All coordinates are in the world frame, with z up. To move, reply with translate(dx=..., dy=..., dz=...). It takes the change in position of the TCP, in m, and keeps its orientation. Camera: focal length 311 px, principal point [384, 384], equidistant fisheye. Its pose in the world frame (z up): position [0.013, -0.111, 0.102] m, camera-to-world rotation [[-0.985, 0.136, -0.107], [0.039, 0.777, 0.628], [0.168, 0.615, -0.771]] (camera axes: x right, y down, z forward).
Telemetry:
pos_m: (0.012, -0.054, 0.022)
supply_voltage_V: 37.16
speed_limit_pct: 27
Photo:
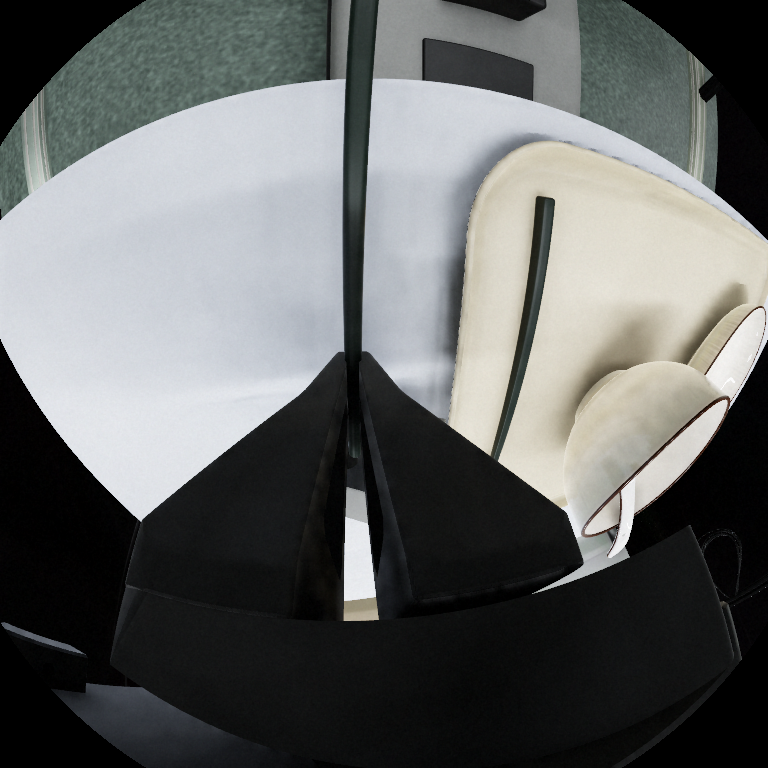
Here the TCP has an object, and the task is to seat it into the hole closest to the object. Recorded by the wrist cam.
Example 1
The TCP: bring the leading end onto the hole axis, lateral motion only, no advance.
translate(dx=0.003, dy=0.000, dz=-0.001)

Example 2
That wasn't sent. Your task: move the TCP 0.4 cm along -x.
translate(dx=-0.004, dy=0.000, dz=0.000)
